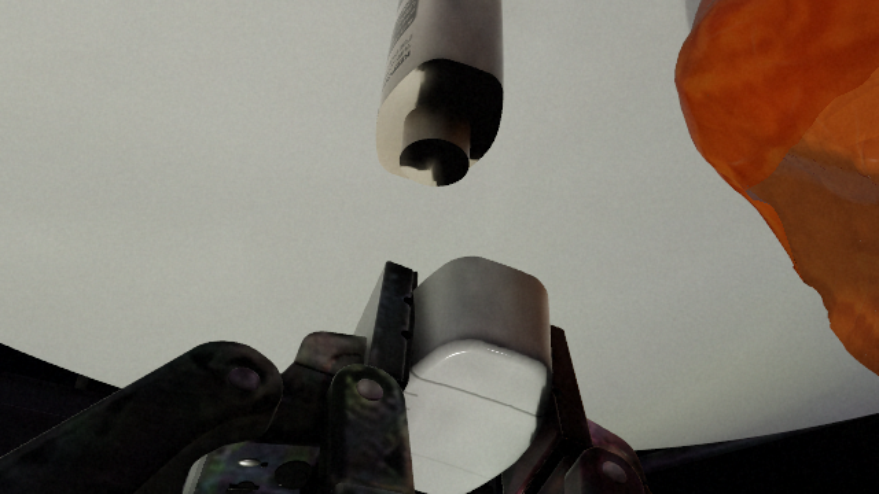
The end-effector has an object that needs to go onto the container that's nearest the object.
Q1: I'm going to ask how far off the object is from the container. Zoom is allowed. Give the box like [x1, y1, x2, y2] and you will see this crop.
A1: [270, 14, 750, 494]
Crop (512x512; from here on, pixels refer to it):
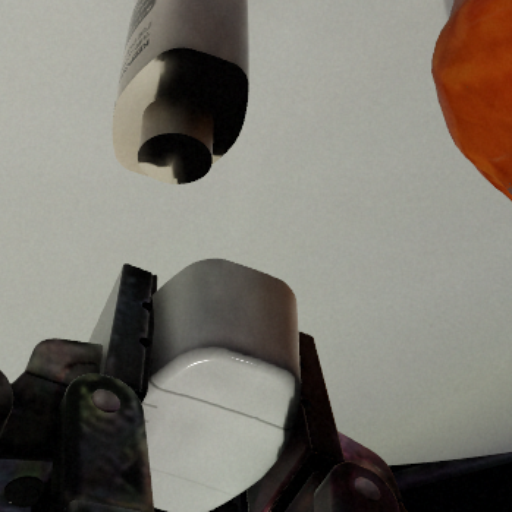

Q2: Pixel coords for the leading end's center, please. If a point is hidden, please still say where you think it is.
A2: (205, 349)

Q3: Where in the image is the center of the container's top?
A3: (174, 160)

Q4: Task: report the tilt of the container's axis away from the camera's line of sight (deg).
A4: 48°

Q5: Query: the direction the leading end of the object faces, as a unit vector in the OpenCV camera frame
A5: [0.07, -0.60, 0.80]

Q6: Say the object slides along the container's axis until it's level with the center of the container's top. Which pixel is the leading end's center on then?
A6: (211, 164)

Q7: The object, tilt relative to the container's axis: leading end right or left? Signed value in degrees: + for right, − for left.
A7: 2

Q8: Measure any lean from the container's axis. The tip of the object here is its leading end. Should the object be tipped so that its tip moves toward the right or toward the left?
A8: Its tip should move toward the left.

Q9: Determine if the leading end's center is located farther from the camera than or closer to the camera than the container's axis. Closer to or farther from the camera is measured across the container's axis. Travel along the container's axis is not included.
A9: Farther

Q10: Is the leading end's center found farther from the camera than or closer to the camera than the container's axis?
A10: Farther

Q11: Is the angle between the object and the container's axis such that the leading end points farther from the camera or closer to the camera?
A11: Farther

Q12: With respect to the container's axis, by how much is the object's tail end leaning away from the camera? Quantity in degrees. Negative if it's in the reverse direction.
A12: -19
